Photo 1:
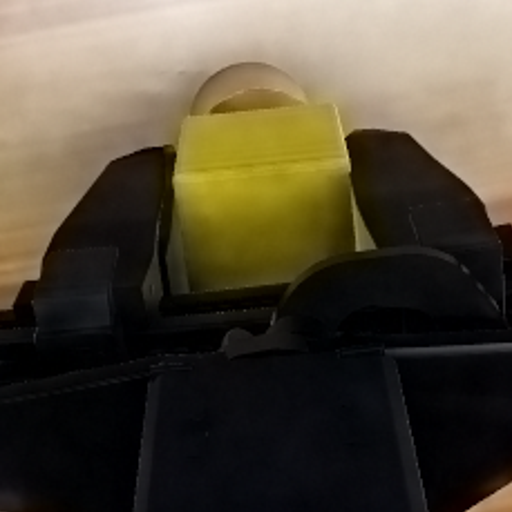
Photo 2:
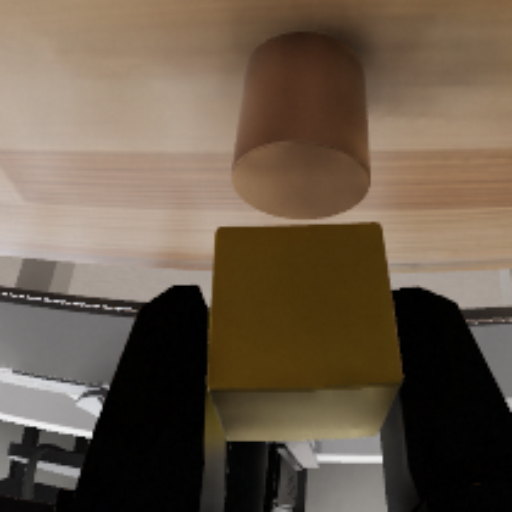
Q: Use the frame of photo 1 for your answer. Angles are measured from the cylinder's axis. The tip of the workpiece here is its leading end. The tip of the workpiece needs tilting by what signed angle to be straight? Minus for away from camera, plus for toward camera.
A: -5°
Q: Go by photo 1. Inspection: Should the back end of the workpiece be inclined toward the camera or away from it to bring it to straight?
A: The back end should be inclined 5° toward the camera.
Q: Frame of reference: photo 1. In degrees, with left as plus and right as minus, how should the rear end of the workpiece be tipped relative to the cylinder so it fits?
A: -5°
